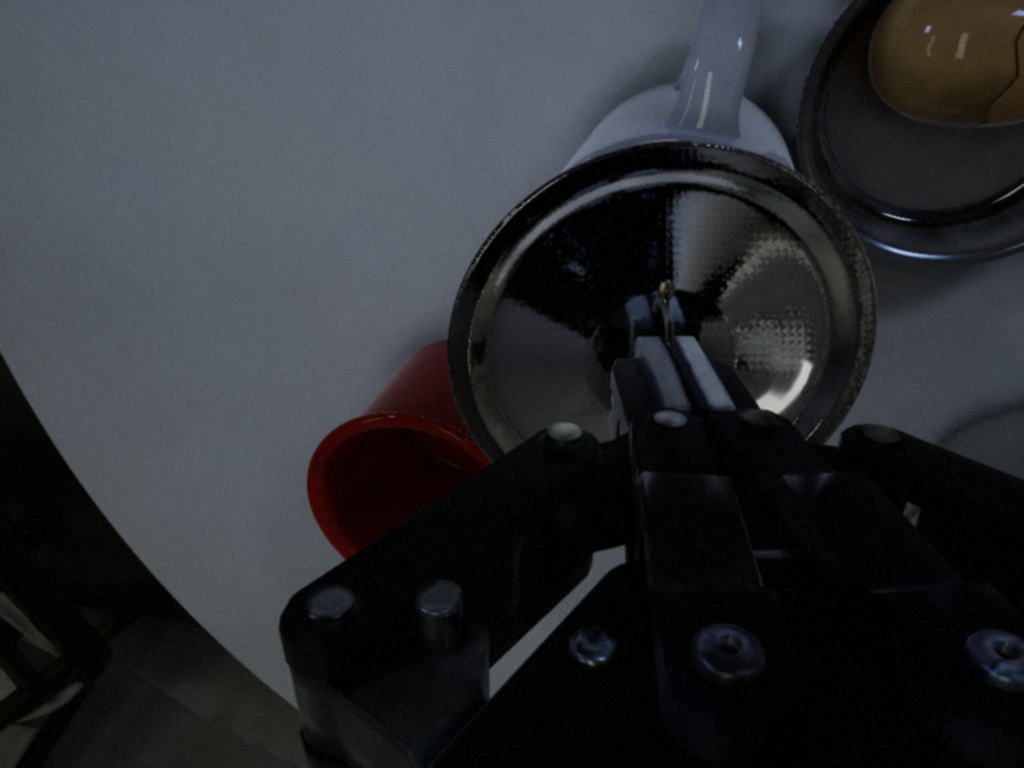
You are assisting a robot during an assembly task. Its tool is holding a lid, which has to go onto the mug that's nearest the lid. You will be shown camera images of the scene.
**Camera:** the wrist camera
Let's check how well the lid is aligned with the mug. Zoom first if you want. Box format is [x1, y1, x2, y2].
[400, 20, 990, 610]
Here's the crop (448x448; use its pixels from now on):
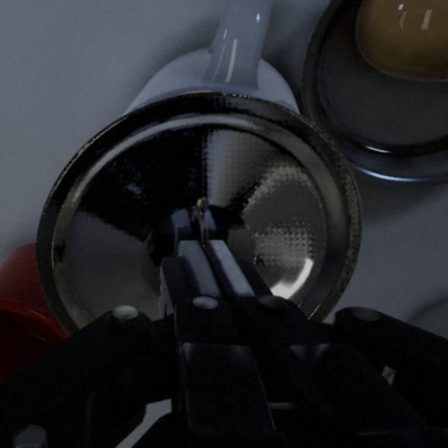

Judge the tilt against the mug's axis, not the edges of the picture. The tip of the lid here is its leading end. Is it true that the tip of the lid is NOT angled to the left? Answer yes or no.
no

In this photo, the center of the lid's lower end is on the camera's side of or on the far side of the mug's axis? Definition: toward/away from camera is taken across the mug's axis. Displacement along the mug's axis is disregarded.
Far side

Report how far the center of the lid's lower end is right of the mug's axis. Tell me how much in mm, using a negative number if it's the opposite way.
+2.1

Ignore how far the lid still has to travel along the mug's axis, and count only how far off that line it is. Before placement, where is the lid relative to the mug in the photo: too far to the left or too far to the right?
It's too far to the right.

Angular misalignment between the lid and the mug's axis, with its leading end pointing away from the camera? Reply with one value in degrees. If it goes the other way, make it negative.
+1

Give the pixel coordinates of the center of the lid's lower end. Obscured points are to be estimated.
(195, 252)

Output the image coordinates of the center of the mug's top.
(197, 206)

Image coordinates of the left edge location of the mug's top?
(86, 188)

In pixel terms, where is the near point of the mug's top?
(219, 87)

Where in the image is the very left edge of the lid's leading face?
(62, 244)

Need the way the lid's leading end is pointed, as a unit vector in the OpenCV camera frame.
[0.01, -0.50, 0.87]

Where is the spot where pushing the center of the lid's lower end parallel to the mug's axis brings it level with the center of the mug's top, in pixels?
(201, 216)
